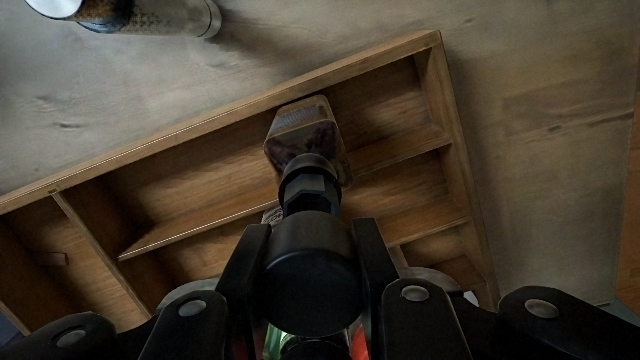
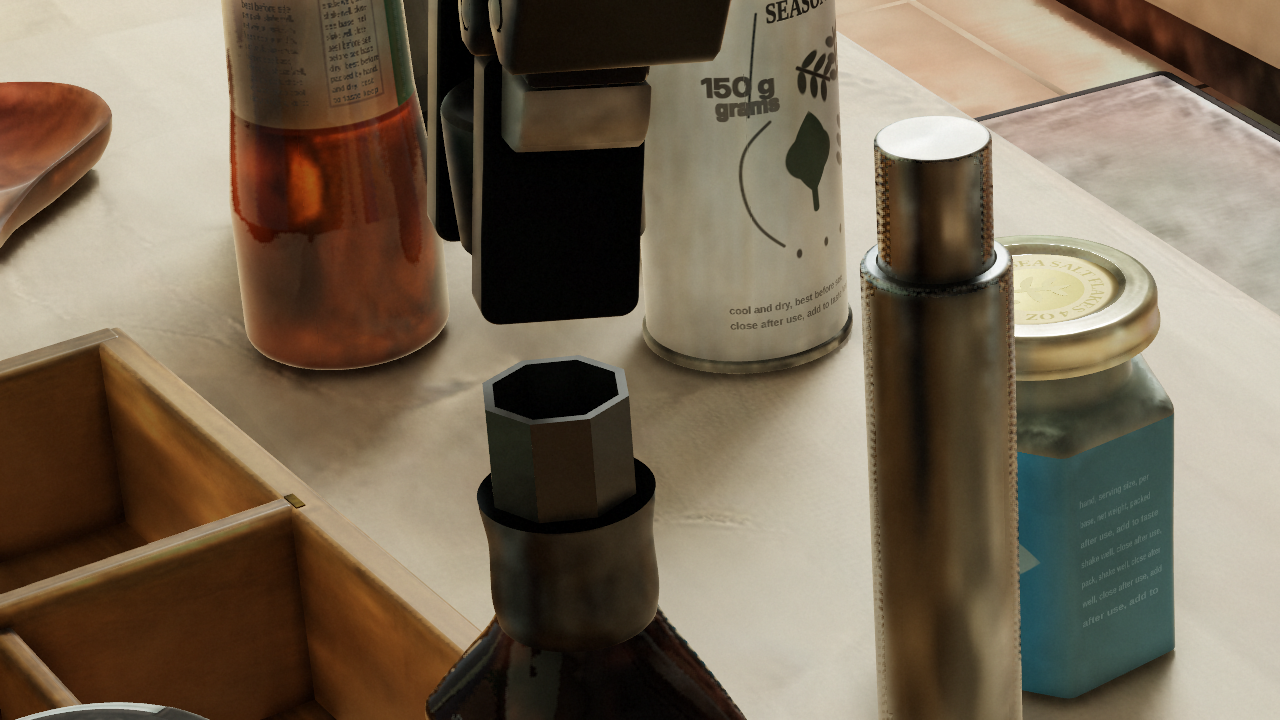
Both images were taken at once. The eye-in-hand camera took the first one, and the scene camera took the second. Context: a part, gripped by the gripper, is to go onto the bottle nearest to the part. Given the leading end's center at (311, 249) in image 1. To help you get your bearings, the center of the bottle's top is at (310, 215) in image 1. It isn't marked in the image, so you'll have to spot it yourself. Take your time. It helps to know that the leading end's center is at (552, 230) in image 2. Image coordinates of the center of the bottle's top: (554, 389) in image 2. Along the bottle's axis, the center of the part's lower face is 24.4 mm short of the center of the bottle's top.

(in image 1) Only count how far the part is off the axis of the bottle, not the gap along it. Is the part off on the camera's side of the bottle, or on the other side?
the camera's side

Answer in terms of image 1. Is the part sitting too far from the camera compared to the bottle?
No

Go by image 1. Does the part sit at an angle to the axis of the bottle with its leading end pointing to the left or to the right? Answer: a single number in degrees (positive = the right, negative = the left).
1.2

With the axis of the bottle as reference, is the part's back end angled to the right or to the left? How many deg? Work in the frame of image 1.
Left, 1.2°
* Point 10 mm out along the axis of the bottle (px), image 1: (311, 229)
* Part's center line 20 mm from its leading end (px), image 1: (311, 296)
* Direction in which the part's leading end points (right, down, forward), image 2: [0.07, 0.90, 0.43]
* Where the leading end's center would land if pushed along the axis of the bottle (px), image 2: (565, 387)
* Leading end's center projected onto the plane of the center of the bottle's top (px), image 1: (310, 211)

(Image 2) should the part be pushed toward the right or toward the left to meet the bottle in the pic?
toward the left

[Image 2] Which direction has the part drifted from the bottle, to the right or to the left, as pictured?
It has drifted to the right.
